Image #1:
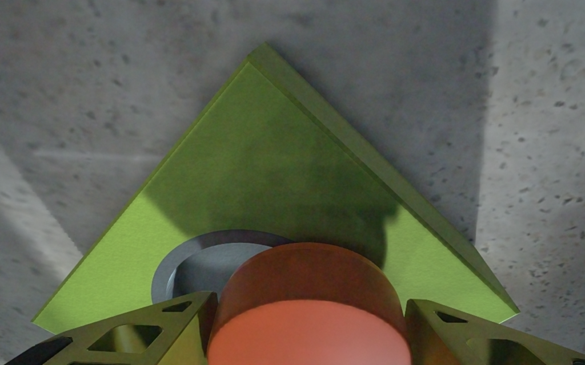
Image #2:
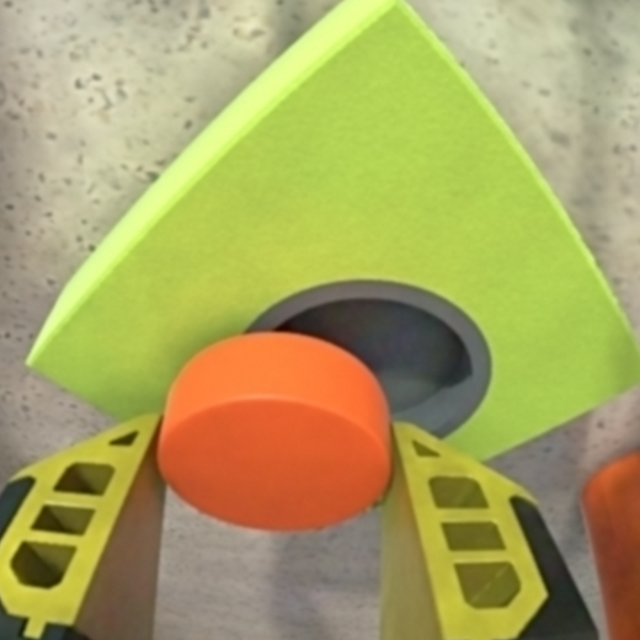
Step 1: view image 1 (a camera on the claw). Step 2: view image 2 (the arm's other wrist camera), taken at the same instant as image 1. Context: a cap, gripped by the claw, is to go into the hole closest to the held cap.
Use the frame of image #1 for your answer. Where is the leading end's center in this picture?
(308, 308)
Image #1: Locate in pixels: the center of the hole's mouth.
(248, 308)
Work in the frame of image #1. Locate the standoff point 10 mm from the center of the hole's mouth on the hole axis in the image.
(242, 336)
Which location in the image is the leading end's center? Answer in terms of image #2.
(278, 412)
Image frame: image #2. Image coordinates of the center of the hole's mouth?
(361, 385)
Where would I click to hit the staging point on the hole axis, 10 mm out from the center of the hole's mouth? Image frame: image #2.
(362, 418)
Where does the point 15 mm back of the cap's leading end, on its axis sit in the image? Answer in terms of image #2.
(274, 464)
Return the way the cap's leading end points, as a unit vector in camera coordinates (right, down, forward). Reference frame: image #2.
[0.06, -0.72, 0.69]
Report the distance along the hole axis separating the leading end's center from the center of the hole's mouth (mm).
4.8 mm
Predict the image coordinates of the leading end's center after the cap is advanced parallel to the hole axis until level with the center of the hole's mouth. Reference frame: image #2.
(279, 397)
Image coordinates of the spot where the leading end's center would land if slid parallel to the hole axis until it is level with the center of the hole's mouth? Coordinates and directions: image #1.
(308, 296)
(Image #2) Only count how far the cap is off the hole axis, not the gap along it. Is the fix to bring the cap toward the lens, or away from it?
Toward the lens, 5.1 mm.
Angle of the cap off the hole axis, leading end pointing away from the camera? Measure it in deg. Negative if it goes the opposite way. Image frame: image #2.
1
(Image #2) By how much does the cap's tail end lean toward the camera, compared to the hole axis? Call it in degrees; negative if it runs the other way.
1
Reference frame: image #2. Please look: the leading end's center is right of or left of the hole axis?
Left
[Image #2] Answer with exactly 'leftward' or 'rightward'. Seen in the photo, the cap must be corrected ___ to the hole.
rightward
